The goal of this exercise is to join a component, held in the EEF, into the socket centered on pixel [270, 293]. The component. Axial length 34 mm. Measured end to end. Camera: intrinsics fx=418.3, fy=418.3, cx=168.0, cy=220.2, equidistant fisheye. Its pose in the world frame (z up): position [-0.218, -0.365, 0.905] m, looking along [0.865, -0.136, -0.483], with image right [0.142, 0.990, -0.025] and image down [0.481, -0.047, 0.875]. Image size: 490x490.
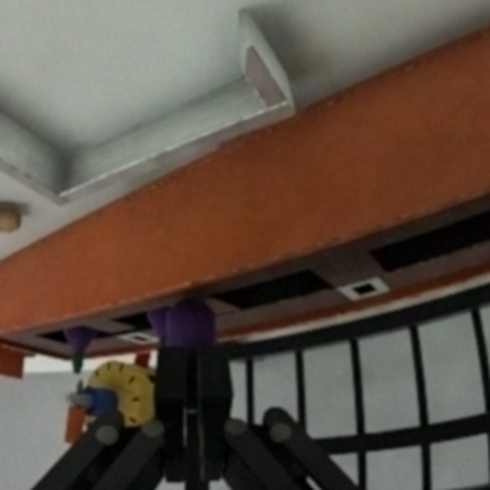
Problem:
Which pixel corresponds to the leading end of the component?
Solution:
(190, 306)
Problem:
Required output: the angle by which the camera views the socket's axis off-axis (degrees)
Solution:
71
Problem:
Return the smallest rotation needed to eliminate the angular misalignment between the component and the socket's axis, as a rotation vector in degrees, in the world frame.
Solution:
[2, 12, 0]
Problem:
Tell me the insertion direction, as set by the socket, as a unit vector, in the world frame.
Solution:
[0.00, 0.00, -1.00]
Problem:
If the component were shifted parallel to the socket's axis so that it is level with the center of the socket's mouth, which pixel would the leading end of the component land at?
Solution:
(190, 296)
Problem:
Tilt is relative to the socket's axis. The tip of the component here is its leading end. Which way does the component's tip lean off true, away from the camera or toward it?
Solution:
Away
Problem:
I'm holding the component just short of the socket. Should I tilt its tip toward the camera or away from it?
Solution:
Toward the camera.
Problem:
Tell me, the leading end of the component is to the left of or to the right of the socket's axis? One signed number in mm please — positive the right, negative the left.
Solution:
-25.3
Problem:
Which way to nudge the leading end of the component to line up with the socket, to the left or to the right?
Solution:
right
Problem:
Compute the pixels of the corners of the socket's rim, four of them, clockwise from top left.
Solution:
(203, 297), (308, 268), (336, 288), (240, 311)
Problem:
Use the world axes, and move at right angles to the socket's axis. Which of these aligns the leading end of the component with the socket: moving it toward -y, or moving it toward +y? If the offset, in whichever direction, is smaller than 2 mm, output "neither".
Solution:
+y
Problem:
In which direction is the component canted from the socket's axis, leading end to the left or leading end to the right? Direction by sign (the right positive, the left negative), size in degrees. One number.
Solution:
-2
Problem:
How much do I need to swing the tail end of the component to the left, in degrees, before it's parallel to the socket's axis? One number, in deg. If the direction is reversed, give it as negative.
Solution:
2
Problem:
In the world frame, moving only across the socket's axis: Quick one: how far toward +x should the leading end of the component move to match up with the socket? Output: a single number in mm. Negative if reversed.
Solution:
0.3
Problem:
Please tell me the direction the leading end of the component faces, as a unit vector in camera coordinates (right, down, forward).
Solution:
[0.02, -0.76, 0.65]
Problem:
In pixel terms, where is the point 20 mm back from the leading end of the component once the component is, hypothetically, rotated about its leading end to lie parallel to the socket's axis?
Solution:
(190, 369)
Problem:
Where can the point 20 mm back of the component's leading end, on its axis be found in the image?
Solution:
(191, 365)
